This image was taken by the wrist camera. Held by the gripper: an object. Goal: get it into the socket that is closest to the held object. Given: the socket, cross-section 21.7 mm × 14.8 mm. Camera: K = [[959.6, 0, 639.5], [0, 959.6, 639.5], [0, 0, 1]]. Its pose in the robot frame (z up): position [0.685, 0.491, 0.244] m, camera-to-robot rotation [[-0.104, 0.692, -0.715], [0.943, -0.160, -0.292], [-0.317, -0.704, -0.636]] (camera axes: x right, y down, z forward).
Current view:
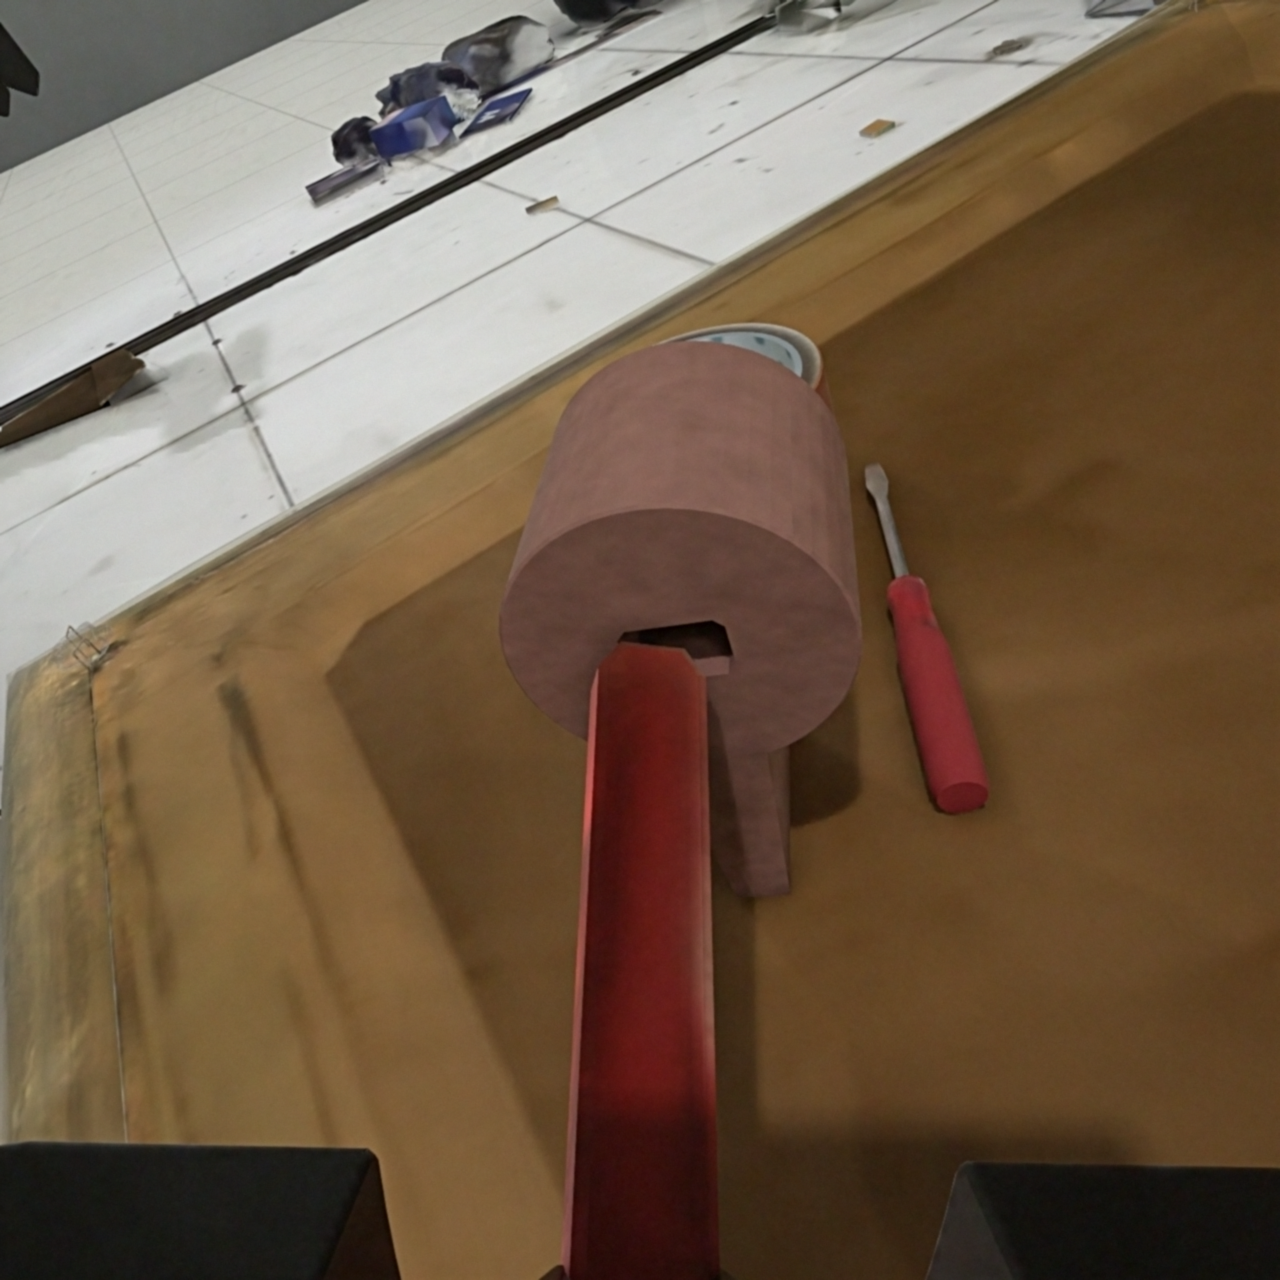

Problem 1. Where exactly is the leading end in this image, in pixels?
(648, 658)
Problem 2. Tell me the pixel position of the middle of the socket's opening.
(677, 653)
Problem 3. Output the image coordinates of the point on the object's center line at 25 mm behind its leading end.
(645, 774)
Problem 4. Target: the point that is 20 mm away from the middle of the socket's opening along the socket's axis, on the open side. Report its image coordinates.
(668, 730)
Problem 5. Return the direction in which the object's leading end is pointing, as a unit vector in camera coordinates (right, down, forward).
[0.03, -0.84, 0.55]
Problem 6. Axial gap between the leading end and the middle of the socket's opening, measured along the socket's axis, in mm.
2.2 mm
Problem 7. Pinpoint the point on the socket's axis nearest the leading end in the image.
(676, 660)
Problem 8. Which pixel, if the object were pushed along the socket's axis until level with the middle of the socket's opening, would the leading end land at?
(649, 650)
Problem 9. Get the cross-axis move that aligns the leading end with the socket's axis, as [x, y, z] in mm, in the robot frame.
[0.0, 5.2, -1.9]
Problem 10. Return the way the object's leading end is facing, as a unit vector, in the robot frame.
[-0.97, 0.00, 0.24]
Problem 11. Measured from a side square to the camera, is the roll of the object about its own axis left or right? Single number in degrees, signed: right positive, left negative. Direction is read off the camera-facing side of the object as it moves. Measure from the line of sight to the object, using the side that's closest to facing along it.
10.2
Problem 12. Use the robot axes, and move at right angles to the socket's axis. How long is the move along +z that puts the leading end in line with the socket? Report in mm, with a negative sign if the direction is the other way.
-1.9
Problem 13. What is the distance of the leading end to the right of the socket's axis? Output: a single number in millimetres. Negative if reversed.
-5.5
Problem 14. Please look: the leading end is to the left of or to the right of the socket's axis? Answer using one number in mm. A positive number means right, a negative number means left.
-5.5
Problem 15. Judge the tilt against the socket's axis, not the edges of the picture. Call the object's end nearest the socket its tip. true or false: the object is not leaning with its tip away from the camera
true
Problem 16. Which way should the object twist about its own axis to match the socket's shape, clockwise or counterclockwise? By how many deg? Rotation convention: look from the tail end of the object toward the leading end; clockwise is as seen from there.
counterclockwise, 27.4°
